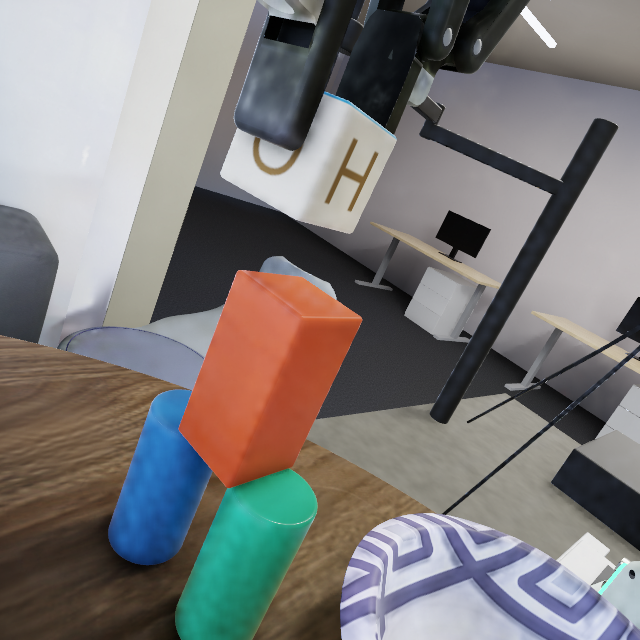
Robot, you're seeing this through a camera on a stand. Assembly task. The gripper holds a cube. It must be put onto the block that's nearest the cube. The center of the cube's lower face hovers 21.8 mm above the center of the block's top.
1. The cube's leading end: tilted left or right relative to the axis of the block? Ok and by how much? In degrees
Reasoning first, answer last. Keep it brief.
Leading end at (288, 207)
30 mm back along its center line: (332, 104)
If it were straight, that would be at (328, 103)
The difference has a component of 3.7 px right
At about 3.71 px/mm, that's 3.7 / 3.71 = 1.0 mm
Its top leans asin(1.0 / 30) = 2° that way, so its leading end points left
So: left, 2°
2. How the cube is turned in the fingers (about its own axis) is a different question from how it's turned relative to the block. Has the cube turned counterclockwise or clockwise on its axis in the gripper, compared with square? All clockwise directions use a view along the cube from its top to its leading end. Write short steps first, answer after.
Across its leading end, its midline runs from (251, 186) to (328, 229)
Square in the fingers, that would run from (256, 188) to (324, 228)
So it's rolled about 8° counterclockwise
So: counterclockwise
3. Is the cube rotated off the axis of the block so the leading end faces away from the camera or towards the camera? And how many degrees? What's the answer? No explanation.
towards, 1°
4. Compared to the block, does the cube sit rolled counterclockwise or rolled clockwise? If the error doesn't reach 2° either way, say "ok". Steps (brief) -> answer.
Across its leading end, its midline runs from (251, 186) to (328, 229)
Matched to the block, that would run from (256, 188) to (323, 228)
So it's rolled about 8° counterclockwise
So: counterclockwise
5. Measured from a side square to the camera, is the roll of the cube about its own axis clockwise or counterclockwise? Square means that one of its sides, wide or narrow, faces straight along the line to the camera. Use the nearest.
clockwise
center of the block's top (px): (302, 293)
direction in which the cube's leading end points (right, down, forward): [-0.42, 0.86, 0.28]
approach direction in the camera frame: [-0.39, 0.87, 0.30]
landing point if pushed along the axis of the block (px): (261, 274)
